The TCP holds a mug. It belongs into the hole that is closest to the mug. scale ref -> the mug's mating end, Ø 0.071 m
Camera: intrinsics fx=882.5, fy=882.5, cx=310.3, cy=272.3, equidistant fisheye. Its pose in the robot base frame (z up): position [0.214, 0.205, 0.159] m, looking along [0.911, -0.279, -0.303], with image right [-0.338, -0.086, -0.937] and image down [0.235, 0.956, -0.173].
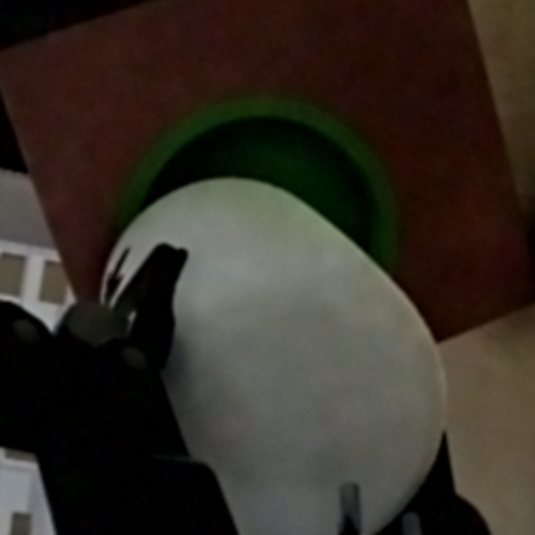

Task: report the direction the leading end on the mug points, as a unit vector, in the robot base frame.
[0.87, -0.48, -0.02]
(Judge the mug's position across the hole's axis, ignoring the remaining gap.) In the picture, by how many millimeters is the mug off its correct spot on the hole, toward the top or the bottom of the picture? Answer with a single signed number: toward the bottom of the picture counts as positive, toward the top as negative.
+15 mm
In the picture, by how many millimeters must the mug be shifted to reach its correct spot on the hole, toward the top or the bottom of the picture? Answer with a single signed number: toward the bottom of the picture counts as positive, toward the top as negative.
-15 mm
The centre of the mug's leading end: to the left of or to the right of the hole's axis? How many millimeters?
12 mm left
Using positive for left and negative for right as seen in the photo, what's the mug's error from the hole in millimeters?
+12 mm
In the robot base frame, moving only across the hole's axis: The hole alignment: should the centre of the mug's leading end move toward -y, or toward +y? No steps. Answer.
-y
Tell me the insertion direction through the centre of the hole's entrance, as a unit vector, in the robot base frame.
[0.90, -0.44, 0.00]
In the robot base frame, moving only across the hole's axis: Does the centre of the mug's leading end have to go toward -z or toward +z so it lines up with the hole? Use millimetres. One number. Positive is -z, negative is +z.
8
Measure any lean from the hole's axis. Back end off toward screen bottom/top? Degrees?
Toward screen bottom, 2.4°
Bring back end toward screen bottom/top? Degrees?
Toward screen top, 2.4°
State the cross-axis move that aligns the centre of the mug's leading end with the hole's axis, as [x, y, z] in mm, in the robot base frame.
[-7.7, -15.7, -7.8]
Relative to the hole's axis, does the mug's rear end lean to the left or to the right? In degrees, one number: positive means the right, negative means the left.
-2.0
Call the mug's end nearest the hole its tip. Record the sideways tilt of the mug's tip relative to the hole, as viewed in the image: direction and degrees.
Right, 2.0°
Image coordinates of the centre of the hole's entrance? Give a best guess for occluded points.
x=262, y=243
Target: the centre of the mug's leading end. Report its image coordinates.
x=226, y=300
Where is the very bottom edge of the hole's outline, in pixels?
x=264, y=364
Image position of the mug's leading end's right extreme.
x=345, y=293
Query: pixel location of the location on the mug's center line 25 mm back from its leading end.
x=239, y=327
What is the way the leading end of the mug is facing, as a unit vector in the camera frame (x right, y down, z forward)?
[-0.23, -0.25, 0.94]
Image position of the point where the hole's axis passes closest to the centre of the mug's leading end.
x=265, y=246
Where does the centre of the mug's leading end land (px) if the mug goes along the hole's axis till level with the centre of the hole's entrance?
x=223, y=297
